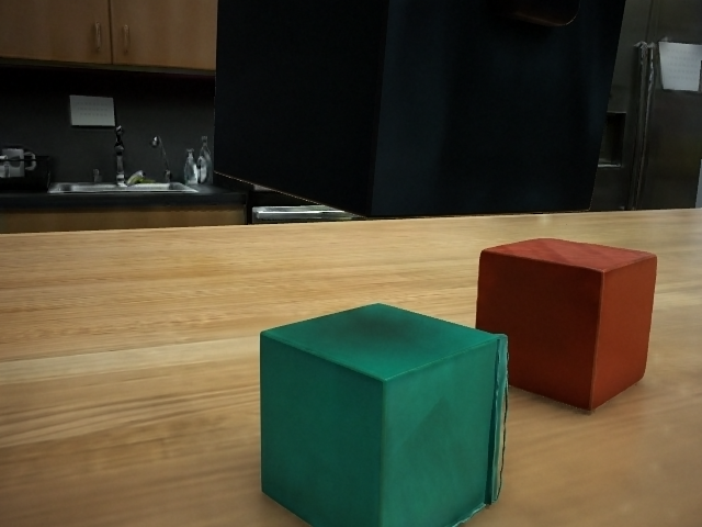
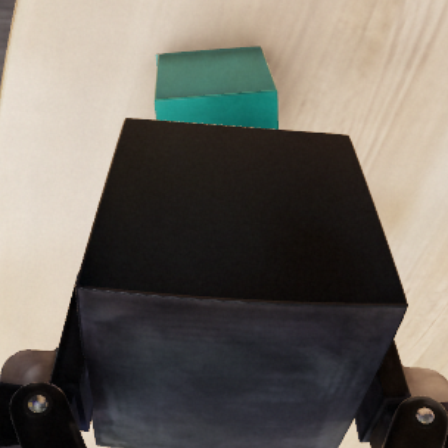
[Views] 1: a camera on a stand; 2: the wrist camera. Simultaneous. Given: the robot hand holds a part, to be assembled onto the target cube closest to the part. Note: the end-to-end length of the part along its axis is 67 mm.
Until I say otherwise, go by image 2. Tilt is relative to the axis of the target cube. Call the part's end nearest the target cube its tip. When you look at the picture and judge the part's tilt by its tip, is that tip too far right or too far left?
The tip is too far right.

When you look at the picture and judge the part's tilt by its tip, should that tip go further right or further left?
The tip should go further left.

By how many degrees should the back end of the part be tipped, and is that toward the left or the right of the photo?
4°, toward the right.

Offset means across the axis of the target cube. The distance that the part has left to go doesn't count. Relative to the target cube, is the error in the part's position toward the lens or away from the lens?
Away from the lens

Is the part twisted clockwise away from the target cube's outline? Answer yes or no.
Yes

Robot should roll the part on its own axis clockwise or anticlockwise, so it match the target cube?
anticlockwise

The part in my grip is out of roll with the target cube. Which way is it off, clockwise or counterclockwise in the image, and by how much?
Clockwise, by 8°.
